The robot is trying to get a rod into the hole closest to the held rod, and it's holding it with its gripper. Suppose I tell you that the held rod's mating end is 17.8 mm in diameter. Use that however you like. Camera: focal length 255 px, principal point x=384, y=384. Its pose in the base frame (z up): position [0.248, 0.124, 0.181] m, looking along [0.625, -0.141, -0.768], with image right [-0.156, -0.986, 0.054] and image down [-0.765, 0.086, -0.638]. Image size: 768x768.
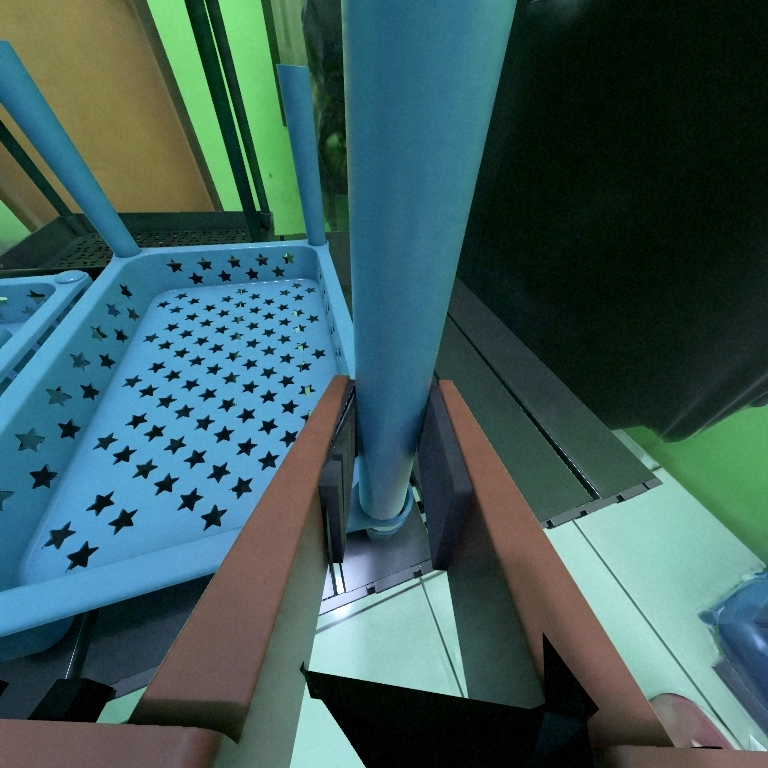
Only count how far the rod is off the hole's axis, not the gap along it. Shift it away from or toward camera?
Away

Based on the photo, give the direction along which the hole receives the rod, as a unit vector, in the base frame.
[0.00, 0.00, -1.00]

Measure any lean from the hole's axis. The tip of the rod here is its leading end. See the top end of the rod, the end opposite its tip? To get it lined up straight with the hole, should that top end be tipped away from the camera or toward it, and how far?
Toward the camera, 13 degrees.

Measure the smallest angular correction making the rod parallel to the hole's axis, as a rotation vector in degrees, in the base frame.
[-2, -14, 0]

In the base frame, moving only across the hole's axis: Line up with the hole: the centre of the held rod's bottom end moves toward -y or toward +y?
-y

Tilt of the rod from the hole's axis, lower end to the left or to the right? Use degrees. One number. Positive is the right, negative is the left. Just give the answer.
+2

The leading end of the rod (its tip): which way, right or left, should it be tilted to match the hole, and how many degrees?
Left, 2°

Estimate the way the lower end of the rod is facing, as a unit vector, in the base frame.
[-0.23, 0.04, -0.97]

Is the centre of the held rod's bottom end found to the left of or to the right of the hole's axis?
left

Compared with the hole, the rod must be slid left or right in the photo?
Right
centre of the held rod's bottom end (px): x=381, y=498
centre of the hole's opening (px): x=386, y=493
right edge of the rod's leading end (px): x=404, y=502
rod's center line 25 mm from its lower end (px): x=385, y=458
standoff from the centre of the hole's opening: 6.2 mm
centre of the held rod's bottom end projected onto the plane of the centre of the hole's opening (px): x=381, y=502
